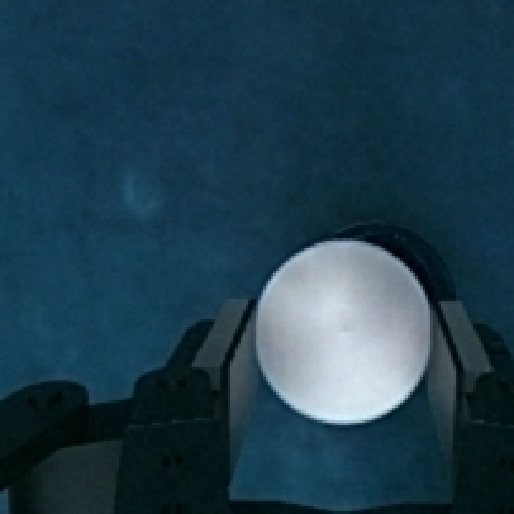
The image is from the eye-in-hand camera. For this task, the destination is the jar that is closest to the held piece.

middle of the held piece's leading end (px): [344, 323]
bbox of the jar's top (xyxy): [305, 235, 451, 383]
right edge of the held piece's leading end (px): [427, 323]
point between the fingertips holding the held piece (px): [343, 351]
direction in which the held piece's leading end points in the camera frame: [-0.01, 0.09, 1.00]
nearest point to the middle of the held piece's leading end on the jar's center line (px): [378, 311]
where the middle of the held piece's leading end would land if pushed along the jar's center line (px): [344, 321]
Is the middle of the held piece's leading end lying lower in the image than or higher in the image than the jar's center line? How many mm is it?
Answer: 3.0 mm lower
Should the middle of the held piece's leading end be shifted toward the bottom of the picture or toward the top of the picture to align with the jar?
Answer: up
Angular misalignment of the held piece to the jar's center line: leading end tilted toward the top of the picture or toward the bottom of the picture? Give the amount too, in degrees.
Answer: 1° down
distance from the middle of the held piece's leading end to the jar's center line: 8.9 mm
